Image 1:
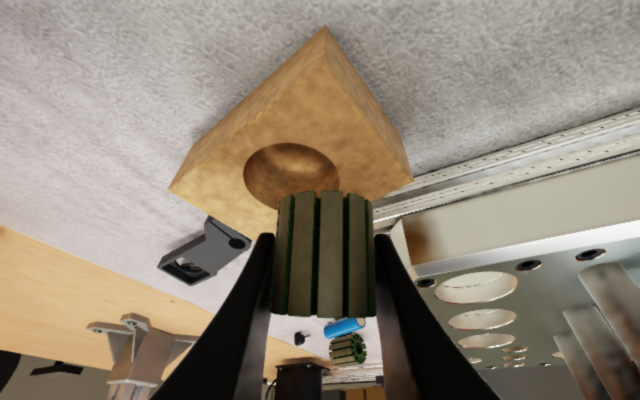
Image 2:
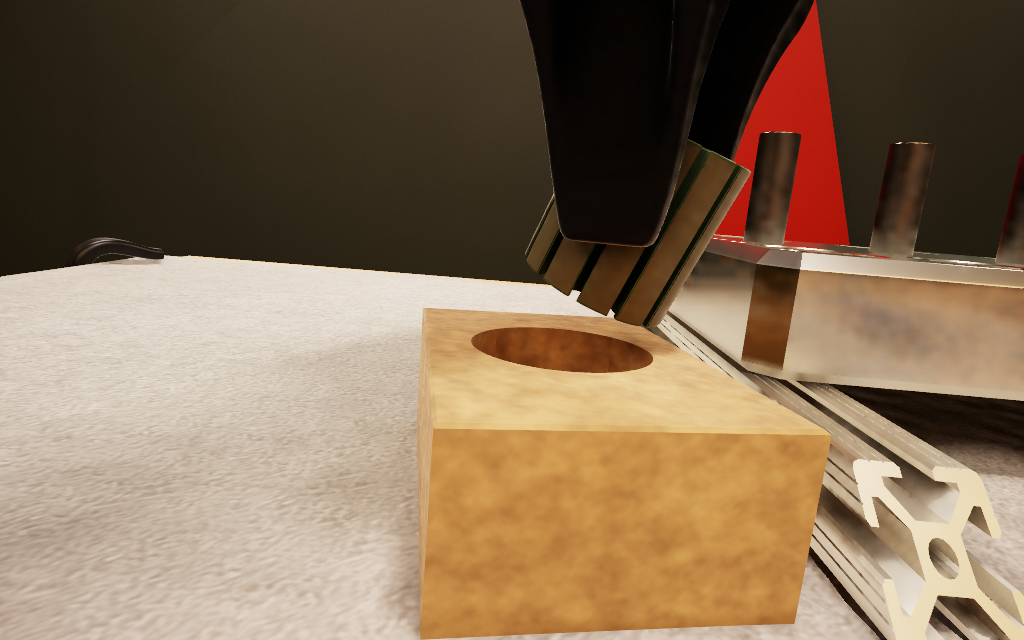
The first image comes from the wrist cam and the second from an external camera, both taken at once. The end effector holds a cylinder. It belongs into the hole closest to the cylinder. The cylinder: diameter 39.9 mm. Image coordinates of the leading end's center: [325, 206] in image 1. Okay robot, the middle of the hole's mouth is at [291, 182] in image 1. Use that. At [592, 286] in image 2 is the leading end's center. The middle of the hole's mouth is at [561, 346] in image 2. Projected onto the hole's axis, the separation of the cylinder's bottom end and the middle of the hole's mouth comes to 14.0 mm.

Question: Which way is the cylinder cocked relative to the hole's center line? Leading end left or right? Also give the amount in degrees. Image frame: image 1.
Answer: 2 degrees left
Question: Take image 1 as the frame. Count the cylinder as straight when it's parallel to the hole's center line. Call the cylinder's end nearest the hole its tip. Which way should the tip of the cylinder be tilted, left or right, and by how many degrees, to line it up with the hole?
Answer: Right, 2 degrees
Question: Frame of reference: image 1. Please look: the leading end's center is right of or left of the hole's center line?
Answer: right
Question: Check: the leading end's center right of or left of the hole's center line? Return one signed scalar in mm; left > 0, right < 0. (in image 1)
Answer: -15.8
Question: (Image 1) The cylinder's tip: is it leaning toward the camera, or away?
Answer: toward
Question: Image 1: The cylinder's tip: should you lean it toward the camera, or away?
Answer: away
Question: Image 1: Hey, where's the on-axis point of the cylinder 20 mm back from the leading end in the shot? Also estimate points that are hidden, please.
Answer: [324, 253]
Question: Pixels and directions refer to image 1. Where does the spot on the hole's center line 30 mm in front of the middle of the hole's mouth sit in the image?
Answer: [284, 236]
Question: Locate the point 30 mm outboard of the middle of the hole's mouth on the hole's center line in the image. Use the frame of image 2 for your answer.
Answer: [573, 224]
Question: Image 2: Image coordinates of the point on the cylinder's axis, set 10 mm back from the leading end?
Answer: [610, 253]
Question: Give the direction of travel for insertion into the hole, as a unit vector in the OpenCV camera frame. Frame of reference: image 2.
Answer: [-0.08, 0.98, 0.19]
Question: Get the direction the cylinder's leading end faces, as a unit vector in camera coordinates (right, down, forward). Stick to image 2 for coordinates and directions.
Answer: [-0.41, 0.84, 0.36]
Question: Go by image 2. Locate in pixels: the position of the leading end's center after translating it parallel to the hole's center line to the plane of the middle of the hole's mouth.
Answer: [586, 337]
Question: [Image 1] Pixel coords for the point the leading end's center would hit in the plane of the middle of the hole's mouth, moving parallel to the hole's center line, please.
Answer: [325, 183]
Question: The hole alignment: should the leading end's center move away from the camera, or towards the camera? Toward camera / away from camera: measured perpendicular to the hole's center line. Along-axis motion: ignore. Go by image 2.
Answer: towards
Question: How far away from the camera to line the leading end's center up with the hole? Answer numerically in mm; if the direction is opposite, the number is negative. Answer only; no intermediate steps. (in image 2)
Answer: -14.6
